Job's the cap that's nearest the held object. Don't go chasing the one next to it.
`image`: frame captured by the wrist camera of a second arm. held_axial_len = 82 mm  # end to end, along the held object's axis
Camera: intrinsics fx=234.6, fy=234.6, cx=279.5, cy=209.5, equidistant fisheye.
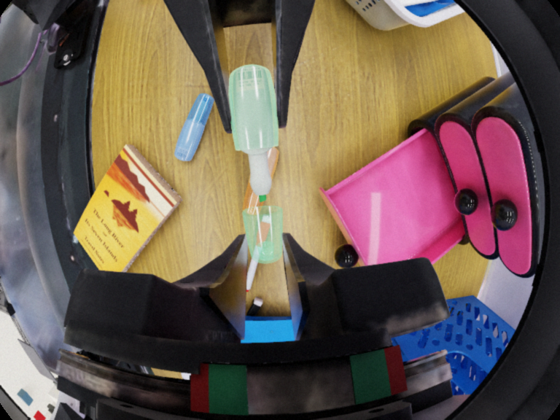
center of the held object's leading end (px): (263, 202)
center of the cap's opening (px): (262, 210)
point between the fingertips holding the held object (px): (254, 125)
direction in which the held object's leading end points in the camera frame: [0.08, 0.93, 0.35]
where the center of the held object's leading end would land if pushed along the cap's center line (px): (263, 209)
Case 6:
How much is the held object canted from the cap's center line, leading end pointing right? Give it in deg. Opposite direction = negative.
1.7
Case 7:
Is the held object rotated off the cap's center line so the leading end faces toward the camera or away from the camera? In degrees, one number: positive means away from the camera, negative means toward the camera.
-4.0
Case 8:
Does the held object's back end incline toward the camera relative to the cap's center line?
no
